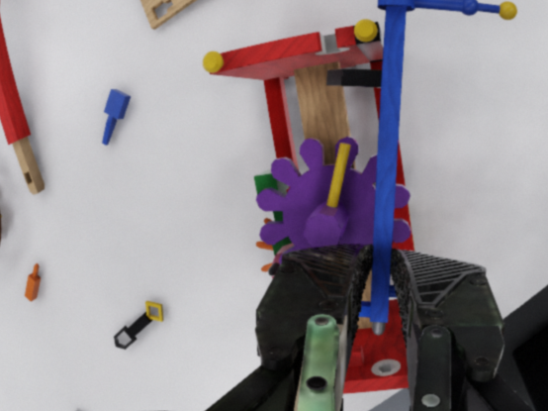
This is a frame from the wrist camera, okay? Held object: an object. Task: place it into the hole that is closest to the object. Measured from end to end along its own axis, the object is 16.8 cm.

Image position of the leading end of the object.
(378, 333)
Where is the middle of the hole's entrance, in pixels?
(386, 367)
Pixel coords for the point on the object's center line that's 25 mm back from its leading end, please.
(380, 284)
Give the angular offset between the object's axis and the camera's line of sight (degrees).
59
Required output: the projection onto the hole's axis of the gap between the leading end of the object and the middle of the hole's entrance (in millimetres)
25.7
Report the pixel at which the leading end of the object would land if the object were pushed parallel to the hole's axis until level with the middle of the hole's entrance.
(386, 377)
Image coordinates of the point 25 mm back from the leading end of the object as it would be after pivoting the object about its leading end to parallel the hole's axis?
(369, 284)
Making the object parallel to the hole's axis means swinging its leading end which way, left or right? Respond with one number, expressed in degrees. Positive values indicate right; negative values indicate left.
11
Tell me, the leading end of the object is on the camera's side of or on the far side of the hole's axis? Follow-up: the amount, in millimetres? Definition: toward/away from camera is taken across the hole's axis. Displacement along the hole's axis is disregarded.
8.6 mm to the camera's side
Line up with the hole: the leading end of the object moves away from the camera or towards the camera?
Away
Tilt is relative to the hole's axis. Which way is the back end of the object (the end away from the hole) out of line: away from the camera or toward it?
Toward it
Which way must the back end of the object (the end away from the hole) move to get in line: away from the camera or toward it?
Away from the camera
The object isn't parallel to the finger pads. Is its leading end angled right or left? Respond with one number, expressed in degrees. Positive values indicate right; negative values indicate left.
0
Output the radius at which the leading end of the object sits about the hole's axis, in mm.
8.6
